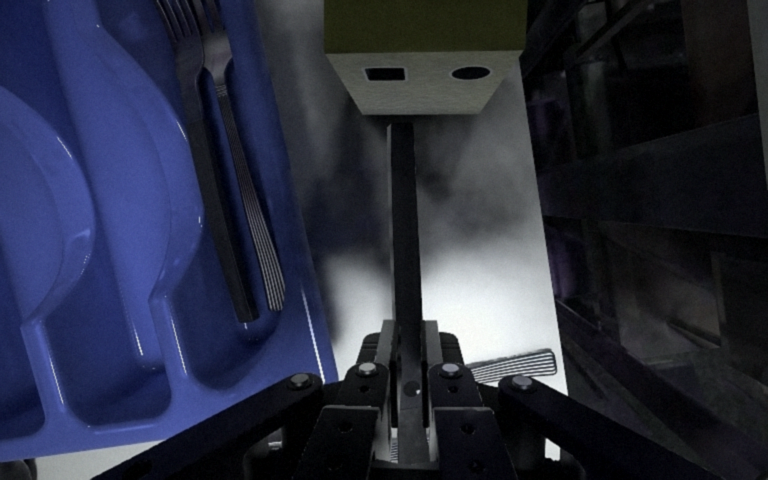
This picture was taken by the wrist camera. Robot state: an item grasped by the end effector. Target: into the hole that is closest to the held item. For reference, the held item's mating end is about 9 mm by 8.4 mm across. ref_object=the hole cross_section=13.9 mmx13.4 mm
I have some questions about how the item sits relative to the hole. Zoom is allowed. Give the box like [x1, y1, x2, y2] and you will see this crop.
[320, 60, 470, 210]
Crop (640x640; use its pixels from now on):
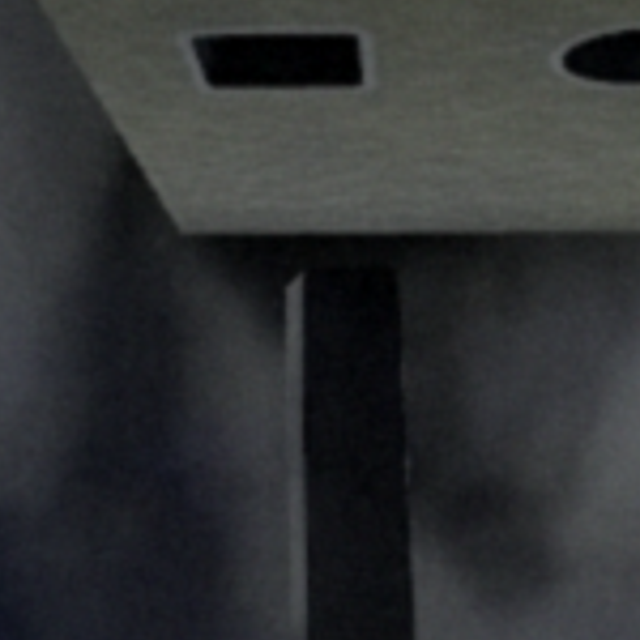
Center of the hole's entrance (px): (279, 62)
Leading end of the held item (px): (341, 275)
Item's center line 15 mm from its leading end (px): (348, 451)
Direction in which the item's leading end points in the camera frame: [-0.05, -0.99, -0.14]
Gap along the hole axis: 18 mm
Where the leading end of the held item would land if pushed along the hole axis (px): (346, 62)
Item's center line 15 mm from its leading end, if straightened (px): (337, 451)
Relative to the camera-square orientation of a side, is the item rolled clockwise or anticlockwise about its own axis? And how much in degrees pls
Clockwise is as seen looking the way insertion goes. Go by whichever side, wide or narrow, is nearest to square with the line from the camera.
Clockwise, 13 degrees
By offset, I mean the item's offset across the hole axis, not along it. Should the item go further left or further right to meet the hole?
left
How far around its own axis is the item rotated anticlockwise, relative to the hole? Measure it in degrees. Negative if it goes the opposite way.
-15
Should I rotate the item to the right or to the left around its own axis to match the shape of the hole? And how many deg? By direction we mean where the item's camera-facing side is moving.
Left, 15 degrees
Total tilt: 4 degrees
